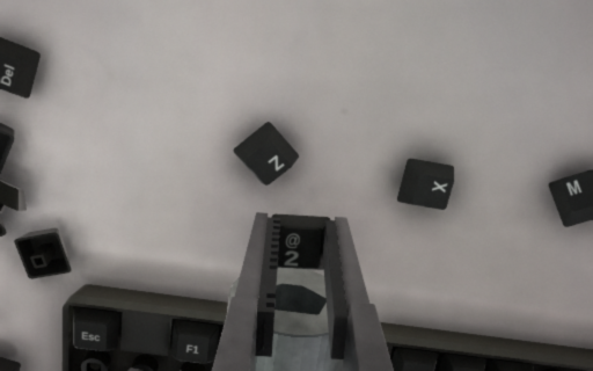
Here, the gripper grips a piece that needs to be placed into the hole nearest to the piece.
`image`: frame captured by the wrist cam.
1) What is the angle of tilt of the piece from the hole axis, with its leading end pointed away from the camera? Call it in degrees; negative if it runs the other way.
0
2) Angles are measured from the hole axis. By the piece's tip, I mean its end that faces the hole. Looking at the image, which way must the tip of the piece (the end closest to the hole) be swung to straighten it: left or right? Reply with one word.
left
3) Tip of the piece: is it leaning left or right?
Right.
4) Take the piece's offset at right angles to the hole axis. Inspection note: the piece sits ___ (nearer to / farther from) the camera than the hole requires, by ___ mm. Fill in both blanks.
Farther from, 3.2 mm
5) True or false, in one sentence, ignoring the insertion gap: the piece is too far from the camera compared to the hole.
True, it is too far from the camera.
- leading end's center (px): [297, 270]
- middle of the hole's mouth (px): [292, 297]
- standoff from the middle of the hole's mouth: 8.2 mm
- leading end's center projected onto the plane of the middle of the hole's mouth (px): [294, 292]
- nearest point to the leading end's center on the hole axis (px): [296, 275]
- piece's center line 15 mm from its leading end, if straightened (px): [304, 228]
